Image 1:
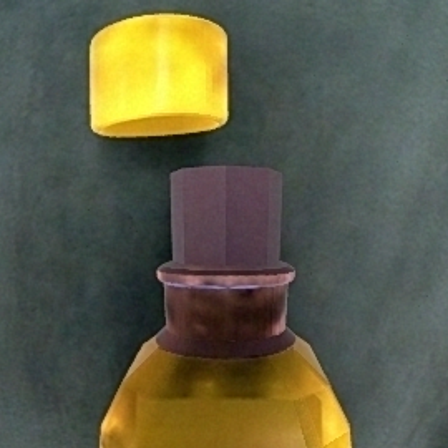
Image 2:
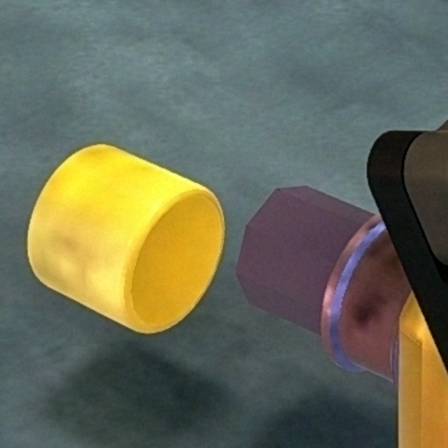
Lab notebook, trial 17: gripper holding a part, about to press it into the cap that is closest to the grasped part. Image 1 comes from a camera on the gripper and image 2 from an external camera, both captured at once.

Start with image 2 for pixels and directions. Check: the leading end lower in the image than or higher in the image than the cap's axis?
higher
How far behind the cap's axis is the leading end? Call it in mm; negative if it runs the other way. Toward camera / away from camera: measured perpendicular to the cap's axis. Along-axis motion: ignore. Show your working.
Image 2: leading end at (276, 243), cap at (176, 261)
Image 1: leading end at (226, 170), cap at (159, 126)
Let g be the gap along the axis, d the offset away from image 2's camera, and s the offset downward in image 2
s ≈ -10.8 mm
In image 2 it looks 15.3 mm out along the axis: 0.84 g + 0.54 d + 0.01 s = 15.3
In image 1 it looks 14.2 mm across the axis (right is positive): 0.83 d - 0.55 s = 14.2
Solving: g = 11.9 mm, d = 10.0 mm
=> +10.0
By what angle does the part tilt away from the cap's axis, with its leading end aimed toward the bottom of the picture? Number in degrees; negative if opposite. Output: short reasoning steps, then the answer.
Leading end at (276, 243)
20 mm back along its center line: (360, 281)
If it were straight, that would be at (360, 283)
The difference has a component of 1.2 px toward the top of the picture
At about 5.46 px/mm, that's 1.2 / 5.46 = 0.2 mm
Its rear end leans asin(0.2 / 20) = 1° that way, so its leading end points toward the bottom of the picture
=> +1
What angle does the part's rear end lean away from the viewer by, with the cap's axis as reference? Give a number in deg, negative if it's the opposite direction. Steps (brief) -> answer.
Leading end at (276, 243)
20 mm back along its center line: (360, 281)
If it were straight, that would be at (360, 283)
The difference has a component of 0.8 px toward the viewer
At about 2.74 px/mm, that's 0.8 / 2.74 = 0.3 mm
Its rear end leans asin(0.3 / 20) = 1° that way, so its leading end points away from the viewer
=> -1
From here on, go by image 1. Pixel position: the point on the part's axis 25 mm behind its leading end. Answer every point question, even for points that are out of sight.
(225, 272)
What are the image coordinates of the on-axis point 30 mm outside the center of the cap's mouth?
(163, 246)
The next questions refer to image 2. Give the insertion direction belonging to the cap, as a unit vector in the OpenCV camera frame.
[-0.80, -0.36, 0.48]
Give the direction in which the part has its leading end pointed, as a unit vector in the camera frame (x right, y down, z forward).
[-0.80, -0.35, 0.49]
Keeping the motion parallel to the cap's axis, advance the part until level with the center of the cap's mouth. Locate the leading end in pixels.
(227, 221)
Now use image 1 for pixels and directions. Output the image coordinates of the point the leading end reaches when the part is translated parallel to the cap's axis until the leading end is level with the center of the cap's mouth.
(226, 122)
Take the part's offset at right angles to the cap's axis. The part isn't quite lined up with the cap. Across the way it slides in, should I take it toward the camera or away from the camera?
away
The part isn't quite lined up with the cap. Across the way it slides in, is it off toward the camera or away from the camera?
toward
